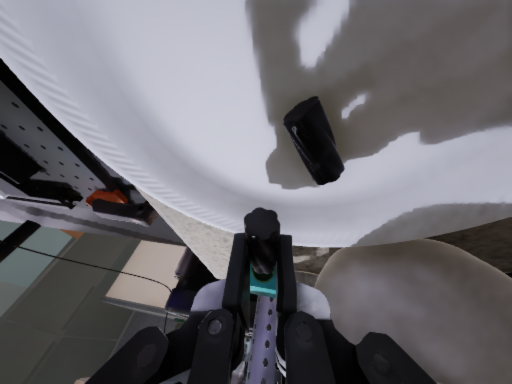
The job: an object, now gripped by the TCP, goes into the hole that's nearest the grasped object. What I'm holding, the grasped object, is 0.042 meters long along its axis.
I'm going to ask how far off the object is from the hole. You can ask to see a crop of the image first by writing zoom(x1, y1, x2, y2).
zoom(200, 210, 340, 350)
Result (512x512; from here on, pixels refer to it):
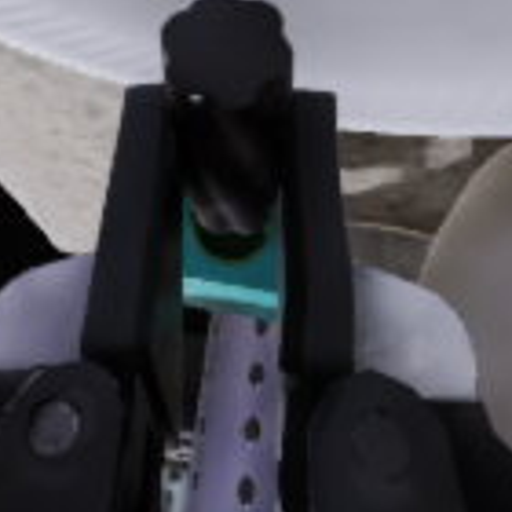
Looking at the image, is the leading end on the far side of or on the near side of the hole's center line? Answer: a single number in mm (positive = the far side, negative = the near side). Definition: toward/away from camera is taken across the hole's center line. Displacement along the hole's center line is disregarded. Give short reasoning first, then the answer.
Leading end at (232, 188), hole at (230, 218)
Gap along the axis ≈ 42.6 mm
Pushed straight in, it lands at (242, 264)
Its miss has a component of 47.2 px to the near side
Scale that way ≈ 4.92 px/mm
Offset = 47.2 / 4.92 = 9.6 mm
Answer: -9.6
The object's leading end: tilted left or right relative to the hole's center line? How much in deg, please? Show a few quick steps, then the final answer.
Leading end at (232, 188)
30 mm back along its center line: (222, 93)
If it were straight, that would be at (220, 99)
The difference has a component of 3.1 px right
At about 7.81 px/mm, that's 3.1 / 7.81 = 0.4 mm
Its rear end leans asin(0.4 / 30) = 1° that way, so its leading end points left
Answer: 1° left
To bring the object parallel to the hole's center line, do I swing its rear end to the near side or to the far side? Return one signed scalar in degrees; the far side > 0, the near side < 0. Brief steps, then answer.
If it were straight, the object would be seen about 21° from end-on
It's seen about 22° from end-on
Its rear end leans 22 - 21 = 1° to the far side, so its leading end points to the near side
Answer: -1
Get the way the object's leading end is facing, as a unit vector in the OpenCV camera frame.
[0.07, 0.69, 0.72]
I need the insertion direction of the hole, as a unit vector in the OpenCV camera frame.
[0.08, 0.67, 0.74]
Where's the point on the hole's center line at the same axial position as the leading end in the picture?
(216, 134)
